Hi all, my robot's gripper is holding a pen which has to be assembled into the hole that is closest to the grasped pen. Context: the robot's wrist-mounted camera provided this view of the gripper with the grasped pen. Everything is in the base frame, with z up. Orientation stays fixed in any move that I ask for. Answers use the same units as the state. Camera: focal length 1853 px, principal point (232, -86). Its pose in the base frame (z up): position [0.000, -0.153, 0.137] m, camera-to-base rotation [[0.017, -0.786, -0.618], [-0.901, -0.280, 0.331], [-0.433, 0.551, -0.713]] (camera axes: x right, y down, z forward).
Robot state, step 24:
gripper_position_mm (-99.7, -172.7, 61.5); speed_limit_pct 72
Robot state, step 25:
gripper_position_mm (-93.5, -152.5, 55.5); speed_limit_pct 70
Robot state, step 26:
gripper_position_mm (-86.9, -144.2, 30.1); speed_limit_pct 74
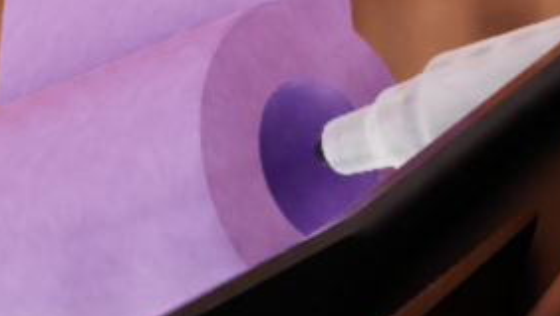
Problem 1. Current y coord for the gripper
-144.2 mm
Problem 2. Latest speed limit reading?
74%
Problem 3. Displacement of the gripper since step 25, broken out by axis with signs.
(6.6, 8.3, -25.4)
